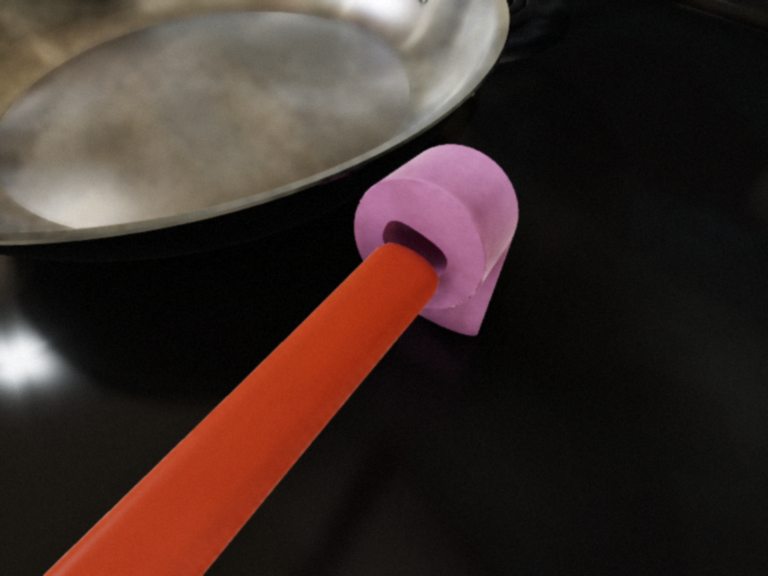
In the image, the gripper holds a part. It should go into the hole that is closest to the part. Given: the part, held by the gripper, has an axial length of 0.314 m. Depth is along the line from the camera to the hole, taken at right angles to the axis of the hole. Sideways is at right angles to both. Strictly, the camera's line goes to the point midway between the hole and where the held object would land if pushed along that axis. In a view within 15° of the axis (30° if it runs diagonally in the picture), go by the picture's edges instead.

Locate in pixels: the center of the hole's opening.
x=413, y=249
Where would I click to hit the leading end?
x=416, y=260
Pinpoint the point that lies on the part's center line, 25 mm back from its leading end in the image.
x=353, y=328
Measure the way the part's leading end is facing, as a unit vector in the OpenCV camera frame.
[0.54, -0.57, 0.62]
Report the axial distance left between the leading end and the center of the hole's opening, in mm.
2.8
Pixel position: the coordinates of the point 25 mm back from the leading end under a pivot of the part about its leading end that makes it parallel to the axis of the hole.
x=354, y=324
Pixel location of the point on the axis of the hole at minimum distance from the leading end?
x=408, y=255
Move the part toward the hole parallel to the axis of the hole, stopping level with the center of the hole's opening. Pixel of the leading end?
x=421, y=254
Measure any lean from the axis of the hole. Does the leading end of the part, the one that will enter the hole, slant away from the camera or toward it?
toward
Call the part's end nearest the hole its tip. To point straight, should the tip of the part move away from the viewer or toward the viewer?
away
